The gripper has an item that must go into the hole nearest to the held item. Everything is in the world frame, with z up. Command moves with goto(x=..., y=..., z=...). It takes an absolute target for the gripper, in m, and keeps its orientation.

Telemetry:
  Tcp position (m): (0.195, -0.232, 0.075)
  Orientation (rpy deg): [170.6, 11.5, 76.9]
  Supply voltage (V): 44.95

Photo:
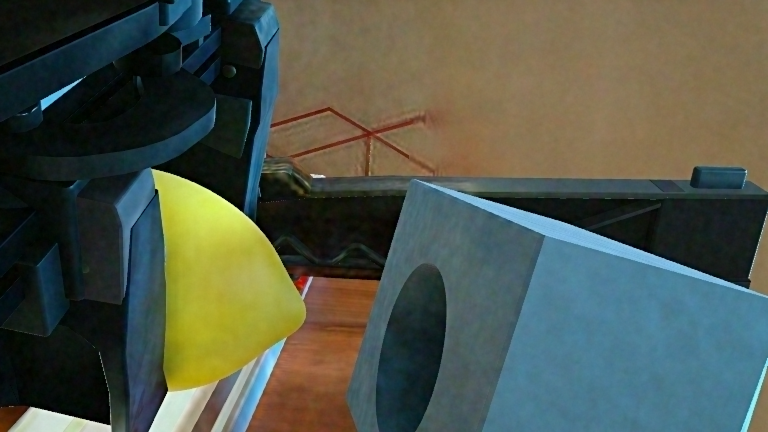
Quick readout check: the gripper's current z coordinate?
0.075
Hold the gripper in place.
goto(x=0.195, y=-0.232, z=0.075)
